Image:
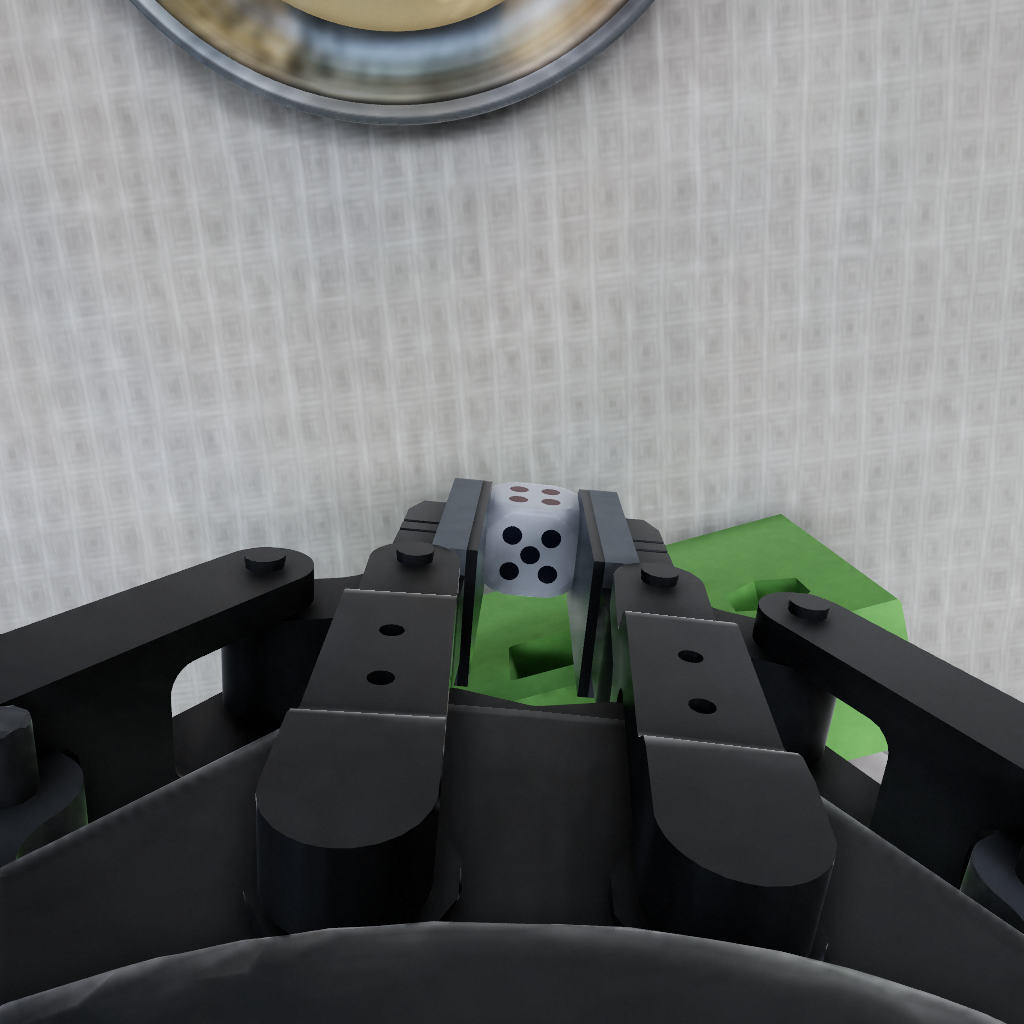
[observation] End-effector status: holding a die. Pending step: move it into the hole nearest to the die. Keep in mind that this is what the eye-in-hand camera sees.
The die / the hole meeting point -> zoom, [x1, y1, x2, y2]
[430, 450, 800, 820]
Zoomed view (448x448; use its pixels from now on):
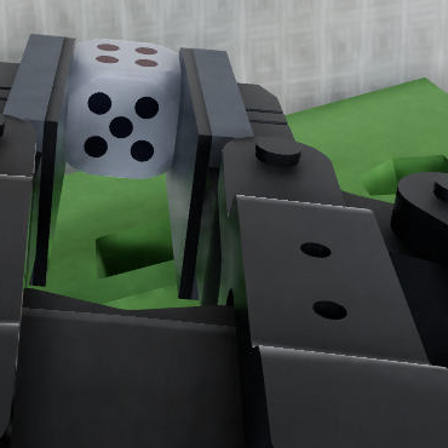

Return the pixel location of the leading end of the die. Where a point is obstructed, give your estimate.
(116,157)

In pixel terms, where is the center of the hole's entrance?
(147,244)

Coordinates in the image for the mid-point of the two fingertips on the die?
(121,120)

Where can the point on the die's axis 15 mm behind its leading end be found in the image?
(126,65)

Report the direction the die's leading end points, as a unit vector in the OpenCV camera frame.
[-0.08, 0.94, 0.33]

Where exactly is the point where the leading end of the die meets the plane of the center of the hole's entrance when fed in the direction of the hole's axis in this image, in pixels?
(144,254)

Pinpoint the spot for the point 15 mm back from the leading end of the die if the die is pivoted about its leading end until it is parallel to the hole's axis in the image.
(90,65)

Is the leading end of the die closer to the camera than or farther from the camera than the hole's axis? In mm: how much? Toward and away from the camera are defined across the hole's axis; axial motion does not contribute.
Closer, 3.6 mm

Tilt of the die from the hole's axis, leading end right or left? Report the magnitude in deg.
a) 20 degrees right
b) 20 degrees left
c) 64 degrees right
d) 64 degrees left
b

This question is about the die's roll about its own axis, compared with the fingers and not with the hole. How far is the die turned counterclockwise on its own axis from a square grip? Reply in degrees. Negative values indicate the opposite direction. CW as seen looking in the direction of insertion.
0

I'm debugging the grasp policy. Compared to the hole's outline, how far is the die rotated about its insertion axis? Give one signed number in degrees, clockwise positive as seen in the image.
4°

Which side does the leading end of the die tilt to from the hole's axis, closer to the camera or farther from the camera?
Farther

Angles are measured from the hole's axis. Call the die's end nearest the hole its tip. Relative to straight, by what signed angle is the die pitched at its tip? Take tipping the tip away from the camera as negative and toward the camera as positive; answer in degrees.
-7°
